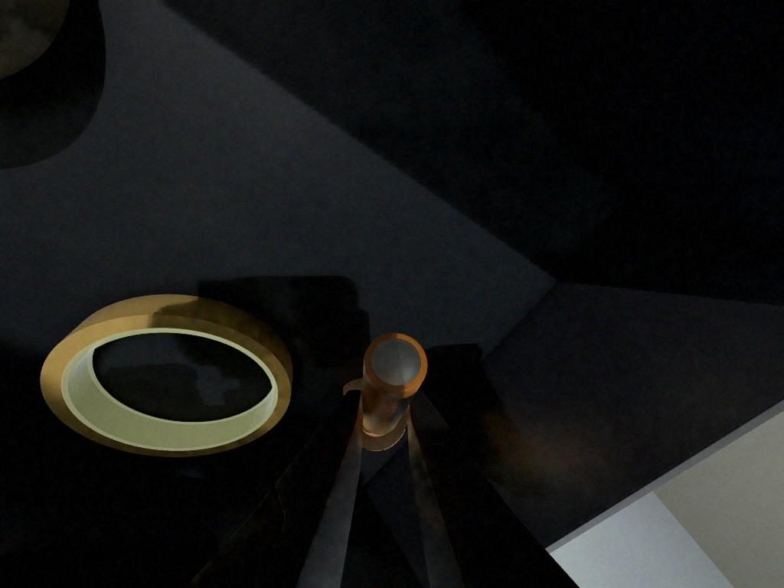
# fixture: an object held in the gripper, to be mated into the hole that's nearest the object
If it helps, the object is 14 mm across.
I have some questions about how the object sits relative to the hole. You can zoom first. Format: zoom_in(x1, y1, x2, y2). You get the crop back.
zoom_in(320, 360, 450, 490)
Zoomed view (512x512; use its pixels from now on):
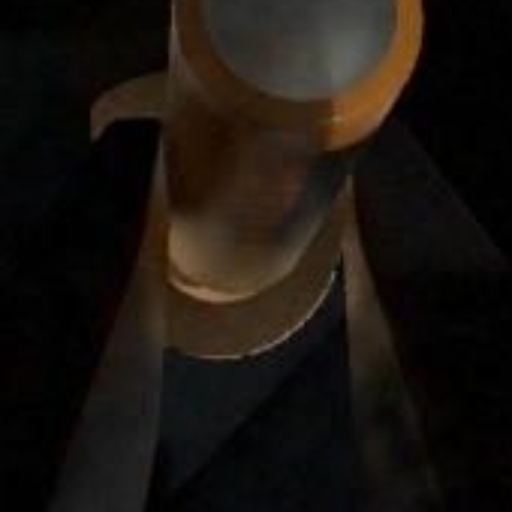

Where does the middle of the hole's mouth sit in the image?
x=223, y=217

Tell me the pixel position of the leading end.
x=234, y=213

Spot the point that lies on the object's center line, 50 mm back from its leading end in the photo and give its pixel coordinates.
x=300, y=5

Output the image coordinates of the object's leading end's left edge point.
x=159, y=214

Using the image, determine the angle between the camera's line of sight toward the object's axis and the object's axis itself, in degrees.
13.0°

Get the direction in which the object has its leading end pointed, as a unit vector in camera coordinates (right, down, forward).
[-0.11, 0.58, 0.81]

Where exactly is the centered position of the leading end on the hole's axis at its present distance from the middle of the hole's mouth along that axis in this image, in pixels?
x=232, y=216

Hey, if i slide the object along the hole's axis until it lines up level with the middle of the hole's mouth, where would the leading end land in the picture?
x=225, y=215

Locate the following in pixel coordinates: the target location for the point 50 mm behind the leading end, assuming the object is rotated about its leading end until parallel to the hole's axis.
x=329, y=199

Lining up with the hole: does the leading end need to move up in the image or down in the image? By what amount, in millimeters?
down, 0.2 mm

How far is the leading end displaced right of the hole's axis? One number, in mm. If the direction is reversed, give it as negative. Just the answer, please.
0.2

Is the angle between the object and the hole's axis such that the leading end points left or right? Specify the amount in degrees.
right, 1.5°

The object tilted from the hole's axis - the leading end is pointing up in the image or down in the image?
down

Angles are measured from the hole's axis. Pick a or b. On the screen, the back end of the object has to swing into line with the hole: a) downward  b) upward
a

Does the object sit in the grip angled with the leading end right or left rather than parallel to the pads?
left
